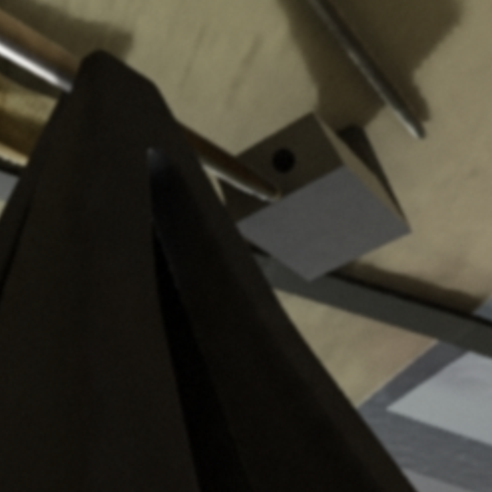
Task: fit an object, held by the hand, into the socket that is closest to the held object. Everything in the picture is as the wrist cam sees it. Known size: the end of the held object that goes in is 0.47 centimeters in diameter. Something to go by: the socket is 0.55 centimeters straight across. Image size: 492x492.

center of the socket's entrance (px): [283, 160]
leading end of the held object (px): [272, 192]
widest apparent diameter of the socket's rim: 25 px
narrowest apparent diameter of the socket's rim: 23 px
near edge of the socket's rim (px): [292, 167]
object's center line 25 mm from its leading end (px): [209, 155]
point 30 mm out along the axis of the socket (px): [207, 93]
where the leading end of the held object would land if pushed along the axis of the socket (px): [275, 194]
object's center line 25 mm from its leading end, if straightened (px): [207, 139]
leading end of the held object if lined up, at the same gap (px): [281, 158]
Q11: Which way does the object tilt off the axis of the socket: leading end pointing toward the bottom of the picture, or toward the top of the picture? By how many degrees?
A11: 4° up
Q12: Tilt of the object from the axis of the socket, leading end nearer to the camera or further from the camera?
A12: further
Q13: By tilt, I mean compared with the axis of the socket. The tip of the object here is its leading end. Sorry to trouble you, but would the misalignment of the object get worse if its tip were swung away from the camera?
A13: Yes
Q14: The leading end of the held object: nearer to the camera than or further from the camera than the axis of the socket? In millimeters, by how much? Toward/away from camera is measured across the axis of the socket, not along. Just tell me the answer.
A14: 3 mm nearer
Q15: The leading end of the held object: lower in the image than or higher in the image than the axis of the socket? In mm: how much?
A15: 7 mm lower
